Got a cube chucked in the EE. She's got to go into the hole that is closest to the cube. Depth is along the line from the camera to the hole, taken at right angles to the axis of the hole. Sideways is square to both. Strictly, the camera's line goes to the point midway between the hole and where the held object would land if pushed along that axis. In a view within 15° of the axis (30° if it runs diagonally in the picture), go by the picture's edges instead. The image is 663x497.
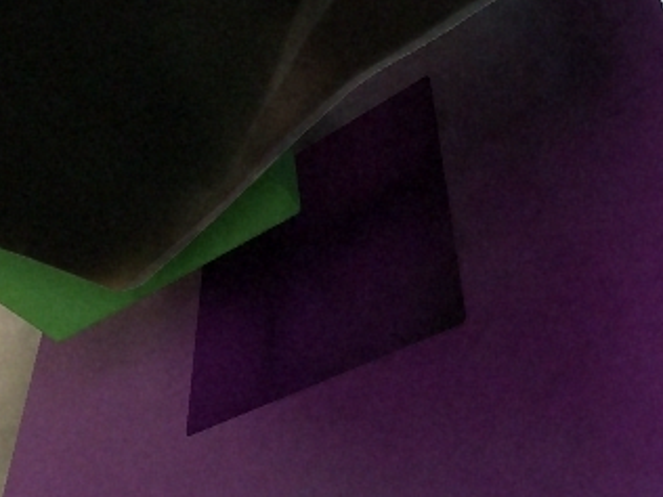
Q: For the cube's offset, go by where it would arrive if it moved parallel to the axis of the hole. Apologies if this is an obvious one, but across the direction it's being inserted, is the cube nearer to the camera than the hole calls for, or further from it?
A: further
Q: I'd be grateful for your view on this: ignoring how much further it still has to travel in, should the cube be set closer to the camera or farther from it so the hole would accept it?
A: closer
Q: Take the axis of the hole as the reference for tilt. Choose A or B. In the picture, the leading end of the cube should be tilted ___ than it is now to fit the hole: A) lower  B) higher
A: B
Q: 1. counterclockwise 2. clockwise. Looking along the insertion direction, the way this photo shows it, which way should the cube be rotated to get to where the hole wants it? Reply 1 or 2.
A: 2
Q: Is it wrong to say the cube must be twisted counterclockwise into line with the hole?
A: Yes
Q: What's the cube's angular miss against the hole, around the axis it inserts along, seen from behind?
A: 9 degrees counterclockwise
